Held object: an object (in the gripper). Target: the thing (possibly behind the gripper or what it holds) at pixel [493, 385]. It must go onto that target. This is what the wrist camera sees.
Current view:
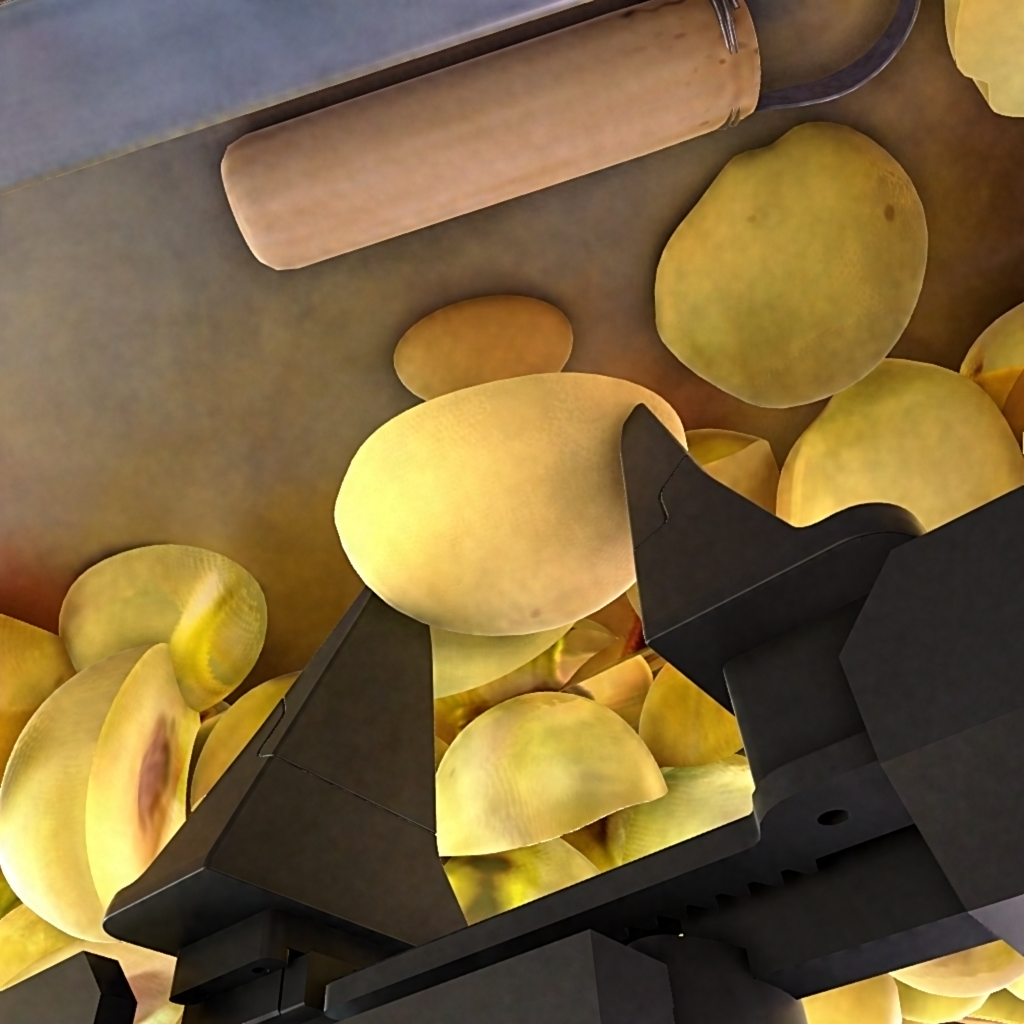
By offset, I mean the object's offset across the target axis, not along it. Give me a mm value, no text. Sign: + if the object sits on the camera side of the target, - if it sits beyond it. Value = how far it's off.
2.1
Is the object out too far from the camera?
No
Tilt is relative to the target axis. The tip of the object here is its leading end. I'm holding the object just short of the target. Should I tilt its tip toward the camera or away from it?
Away from the camera.
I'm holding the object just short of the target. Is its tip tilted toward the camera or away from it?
Toward the camera.
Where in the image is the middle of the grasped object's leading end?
[512, 485]
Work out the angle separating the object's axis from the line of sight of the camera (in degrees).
53
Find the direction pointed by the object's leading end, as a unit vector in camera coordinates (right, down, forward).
[-0.22, -0.78, 0.58]
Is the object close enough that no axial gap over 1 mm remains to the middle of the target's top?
No
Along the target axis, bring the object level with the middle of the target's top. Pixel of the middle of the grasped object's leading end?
[481, 381]
